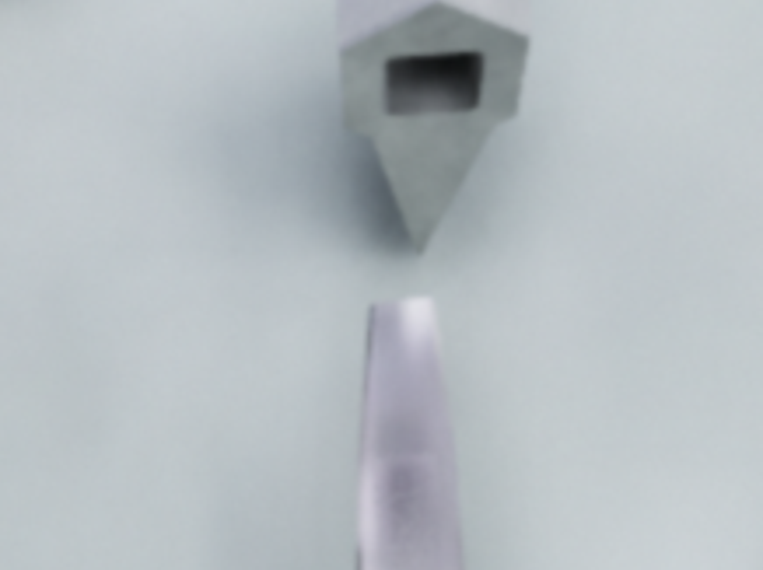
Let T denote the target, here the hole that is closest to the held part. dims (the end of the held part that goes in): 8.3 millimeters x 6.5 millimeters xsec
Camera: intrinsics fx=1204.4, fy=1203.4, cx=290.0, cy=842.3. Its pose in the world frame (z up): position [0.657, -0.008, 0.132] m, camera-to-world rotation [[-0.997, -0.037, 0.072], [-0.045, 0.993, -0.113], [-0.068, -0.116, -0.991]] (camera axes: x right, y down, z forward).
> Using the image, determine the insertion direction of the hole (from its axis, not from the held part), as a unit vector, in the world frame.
[0.07, -1.00, 0.00]

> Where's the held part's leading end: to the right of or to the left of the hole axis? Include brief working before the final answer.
Leading end at (402, 315), hole at (431, 84)
Gap along the axis ≈ 22.8 mm
Pushed straight in, it lands at (393, 89)
Its miss has a component of 38.8 px left
Scale that way ≈ 10.73 px/mm
Offset = 38.8 / 10.73 = 3.6 mm
=> left

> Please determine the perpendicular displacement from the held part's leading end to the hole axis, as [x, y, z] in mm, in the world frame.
[-3.6, -0.3, 0.2]

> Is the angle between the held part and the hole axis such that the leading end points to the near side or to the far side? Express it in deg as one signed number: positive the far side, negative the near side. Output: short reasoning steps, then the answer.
Leading end at (402, 315)
10 mm back along its center line: (405, 414)
If it were straight, that would be at (406, 419)
The difference has a component of 4.6 px to the near side
At about 5.11 px/mm, that's 4.6 / 5.11 = 0.9 mm
Its rear end leans asin(0.9 / 10) = 5° that way, so its leading end points to the far side
=> 5

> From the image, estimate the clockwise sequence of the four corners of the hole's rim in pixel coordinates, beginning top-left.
(383, 58), (485, 50), (477, 110), (382, 116)

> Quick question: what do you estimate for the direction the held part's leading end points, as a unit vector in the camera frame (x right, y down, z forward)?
[-0.01, -0.98, 0.21]

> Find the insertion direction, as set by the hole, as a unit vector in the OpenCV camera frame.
[-0.03, -0.99, 0.12]

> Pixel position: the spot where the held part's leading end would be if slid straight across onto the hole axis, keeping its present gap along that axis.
(442, 312)
